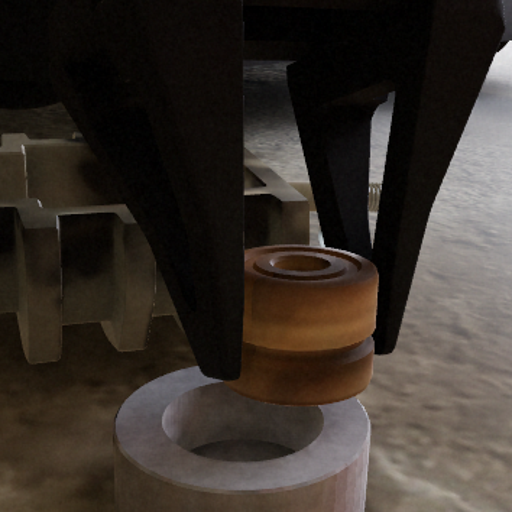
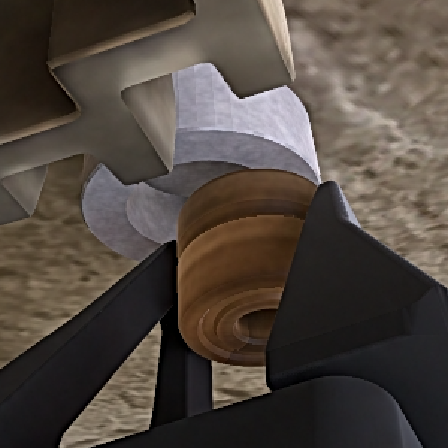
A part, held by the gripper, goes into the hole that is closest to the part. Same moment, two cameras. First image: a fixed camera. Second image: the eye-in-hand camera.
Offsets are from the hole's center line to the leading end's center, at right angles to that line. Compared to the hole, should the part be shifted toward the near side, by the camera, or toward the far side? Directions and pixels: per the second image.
Toward the far side, 5.3 mm.
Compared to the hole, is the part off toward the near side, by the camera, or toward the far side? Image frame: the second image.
Toward the near side, 5.3 mm.
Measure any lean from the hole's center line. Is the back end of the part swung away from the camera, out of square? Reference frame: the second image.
No
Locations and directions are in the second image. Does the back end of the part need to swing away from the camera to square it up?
Yes
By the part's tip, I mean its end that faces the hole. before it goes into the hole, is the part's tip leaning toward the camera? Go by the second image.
no
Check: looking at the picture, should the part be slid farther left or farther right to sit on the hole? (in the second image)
Farther left
